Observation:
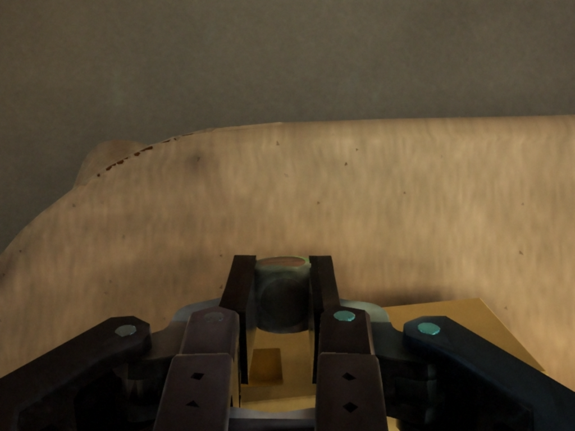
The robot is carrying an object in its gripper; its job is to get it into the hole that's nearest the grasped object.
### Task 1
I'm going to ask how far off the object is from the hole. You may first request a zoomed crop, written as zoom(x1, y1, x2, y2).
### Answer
zoom(190, 111, 510, 431)
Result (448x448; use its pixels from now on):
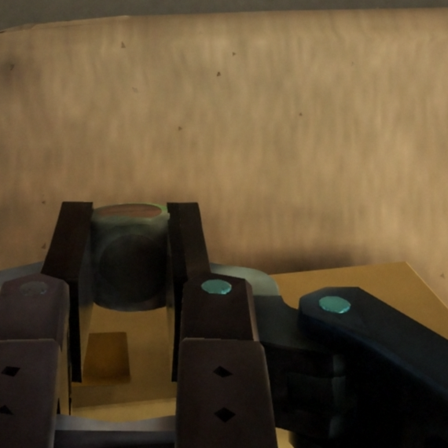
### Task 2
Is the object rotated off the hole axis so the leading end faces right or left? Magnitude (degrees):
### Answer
0.4° left
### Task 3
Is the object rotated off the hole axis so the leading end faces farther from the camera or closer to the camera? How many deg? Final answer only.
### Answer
4.8° closer
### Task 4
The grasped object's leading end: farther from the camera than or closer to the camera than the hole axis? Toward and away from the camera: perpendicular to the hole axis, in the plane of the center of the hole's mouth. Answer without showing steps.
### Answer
Closer
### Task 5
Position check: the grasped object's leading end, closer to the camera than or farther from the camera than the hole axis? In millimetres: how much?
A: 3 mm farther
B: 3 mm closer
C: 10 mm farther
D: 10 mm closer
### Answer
B
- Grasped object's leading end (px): (135, 297)
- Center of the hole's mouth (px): (78, 358)
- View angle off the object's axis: 69.8°
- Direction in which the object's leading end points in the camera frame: [0.09, 0.98, 0.18]
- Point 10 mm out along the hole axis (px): (73, 316)
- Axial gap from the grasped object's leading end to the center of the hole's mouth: 14 mm
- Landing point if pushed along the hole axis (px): (141, 358)
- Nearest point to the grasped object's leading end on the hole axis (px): (71, 298)
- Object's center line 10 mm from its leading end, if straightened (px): (131, 254)
